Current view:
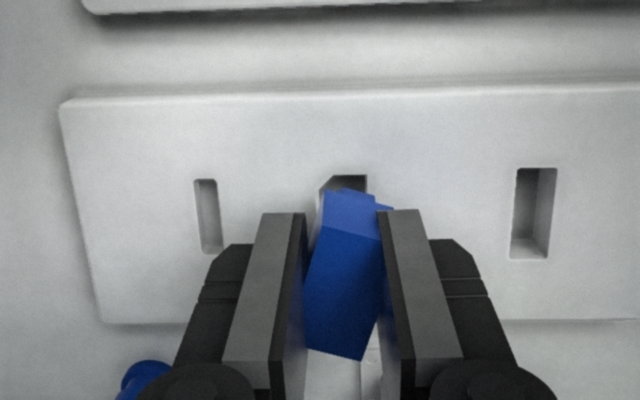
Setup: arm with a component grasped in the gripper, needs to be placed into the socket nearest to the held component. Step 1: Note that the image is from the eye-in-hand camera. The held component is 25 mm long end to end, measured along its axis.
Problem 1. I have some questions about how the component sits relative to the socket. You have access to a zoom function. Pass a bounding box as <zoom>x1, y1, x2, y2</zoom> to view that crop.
<zoom>230, 150, 450, 370</zoom>
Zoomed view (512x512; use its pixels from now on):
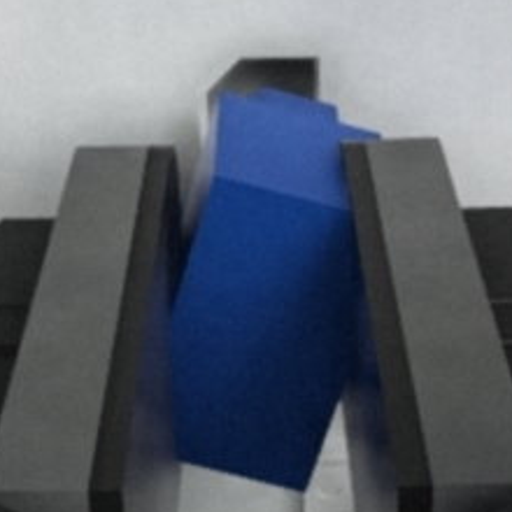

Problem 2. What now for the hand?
It's lined up and straight, so guide it straight in.

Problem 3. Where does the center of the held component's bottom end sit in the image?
(260, 183)

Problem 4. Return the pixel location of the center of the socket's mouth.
(260, 162)

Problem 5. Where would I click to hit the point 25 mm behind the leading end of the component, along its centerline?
(261, 338)

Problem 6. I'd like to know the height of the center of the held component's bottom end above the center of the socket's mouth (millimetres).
4.8 mm

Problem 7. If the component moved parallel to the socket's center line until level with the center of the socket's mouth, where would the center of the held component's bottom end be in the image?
(260, 160)

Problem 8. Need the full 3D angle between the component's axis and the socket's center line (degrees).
1°

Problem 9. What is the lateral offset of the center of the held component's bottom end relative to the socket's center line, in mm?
0.2 mm
